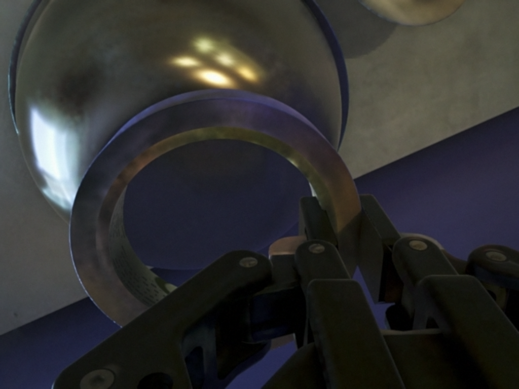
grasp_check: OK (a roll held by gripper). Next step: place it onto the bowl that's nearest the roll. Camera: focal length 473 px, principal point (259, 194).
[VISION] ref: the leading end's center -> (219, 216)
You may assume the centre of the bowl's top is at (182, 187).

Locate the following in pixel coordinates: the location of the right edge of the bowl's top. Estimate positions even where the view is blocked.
(276, 188)
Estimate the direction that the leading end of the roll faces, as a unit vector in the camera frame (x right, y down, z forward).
[-0.03, -0.36, 0.93]
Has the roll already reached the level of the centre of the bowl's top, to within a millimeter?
No
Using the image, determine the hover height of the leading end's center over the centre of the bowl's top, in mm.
44.3
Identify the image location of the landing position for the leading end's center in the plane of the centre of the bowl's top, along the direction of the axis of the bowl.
(216, 158)
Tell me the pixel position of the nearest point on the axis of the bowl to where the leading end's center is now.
(179, 249)
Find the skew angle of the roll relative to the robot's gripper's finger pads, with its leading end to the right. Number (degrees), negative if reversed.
-0.6
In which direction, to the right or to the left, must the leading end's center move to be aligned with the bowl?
Left
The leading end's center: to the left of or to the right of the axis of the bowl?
Right
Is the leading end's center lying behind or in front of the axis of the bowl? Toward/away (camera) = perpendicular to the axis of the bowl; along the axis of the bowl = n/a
In front
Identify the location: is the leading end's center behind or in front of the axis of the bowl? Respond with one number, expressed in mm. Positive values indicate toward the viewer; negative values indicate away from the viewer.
16.0
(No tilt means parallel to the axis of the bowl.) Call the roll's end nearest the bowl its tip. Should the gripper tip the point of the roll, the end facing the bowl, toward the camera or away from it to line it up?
Toward the camera
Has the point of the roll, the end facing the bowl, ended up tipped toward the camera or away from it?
Away from it
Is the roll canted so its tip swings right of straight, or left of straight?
Right
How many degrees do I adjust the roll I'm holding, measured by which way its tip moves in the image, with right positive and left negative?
-4.8°
